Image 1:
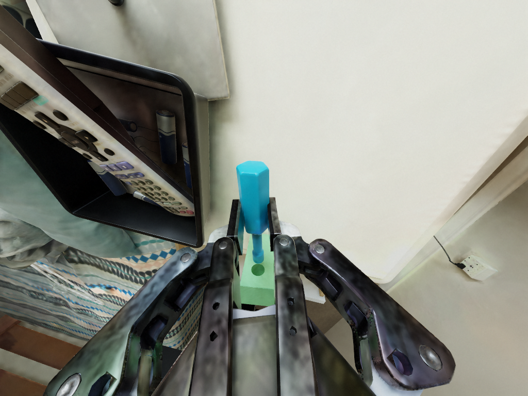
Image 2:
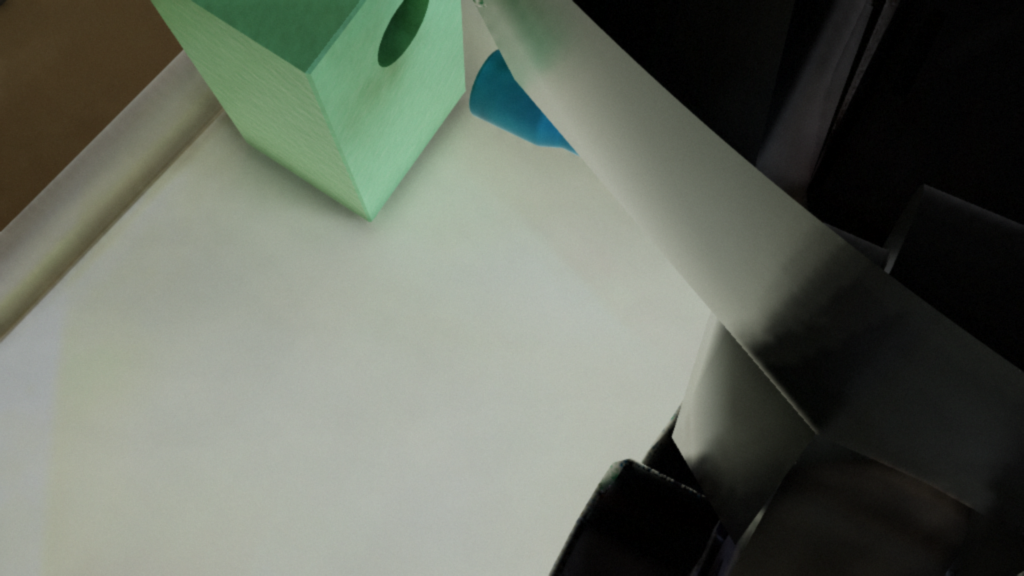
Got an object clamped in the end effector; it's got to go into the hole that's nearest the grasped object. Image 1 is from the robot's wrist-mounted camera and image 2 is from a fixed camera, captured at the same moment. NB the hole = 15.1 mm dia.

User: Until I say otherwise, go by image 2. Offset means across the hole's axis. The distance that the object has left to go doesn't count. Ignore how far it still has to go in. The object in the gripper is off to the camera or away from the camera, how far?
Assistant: Away from the camera, 2 mm.
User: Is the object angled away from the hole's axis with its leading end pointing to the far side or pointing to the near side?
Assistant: Far side
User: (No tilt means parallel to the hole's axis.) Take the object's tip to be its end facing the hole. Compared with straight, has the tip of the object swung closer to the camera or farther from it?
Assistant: farther
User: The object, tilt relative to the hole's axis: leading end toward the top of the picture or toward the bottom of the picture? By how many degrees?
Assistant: 6° down
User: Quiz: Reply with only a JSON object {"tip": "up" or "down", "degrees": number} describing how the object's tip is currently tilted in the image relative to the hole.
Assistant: {"tip": "down", "degrees": 6}
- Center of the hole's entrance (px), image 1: (258, 269)
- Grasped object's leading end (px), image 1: (258, 258)
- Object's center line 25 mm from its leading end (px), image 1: (257, 244)
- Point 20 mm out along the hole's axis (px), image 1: (258, 257)
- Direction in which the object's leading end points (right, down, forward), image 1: [0.01, 0.79, 0.61]
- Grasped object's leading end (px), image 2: (486, 81)
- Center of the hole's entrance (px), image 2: (403, 27)
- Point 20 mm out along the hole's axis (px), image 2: (503, 89)
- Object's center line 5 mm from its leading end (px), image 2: (512, 93)
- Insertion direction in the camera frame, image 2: [-0.84, -0.54, 0.09]
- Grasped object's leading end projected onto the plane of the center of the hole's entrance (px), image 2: (405, 30)
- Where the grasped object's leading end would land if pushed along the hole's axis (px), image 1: (257, 268)
